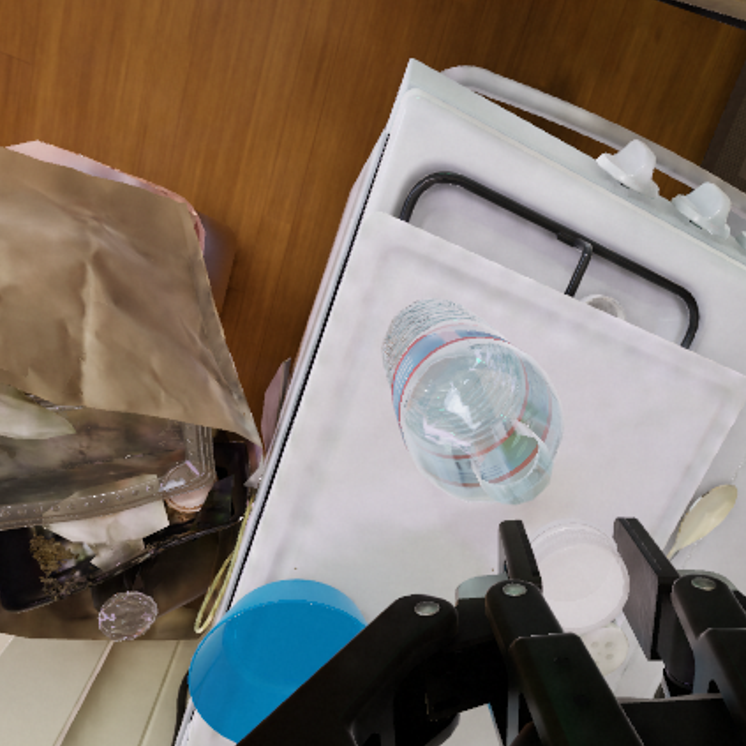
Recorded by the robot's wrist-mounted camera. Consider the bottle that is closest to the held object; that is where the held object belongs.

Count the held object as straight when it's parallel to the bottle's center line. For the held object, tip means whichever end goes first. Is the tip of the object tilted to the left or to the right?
The tip is tilted to the right.

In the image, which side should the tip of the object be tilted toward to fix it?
Left

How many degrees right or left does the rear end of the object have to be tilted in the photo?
10° right.

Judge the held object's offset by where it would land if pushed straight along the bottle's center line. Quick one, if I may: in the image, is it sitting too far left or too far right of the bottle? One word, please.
right

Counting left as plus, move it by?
5.2 mm

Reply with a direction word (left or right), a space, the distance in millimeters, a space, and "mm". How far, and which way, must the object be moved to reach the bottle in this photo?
left 5.2 mm

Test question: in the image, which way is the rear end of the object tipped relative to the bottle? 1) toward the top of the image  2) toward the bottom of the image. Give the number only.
1

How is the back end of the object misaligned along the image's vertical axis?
Tilted up

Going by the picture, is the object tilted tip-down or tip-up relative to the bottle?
tip-down

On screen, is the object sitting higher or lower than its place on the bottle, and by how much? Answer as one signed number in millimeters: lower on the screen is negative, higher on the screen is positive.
-14.1 mm

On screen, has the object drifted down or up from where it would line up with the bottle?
Down

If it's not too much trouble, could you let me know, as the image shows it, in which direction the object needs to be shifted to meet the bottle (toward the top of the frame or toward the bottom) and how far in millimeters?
Toward the top of the frame, 14.1 mm
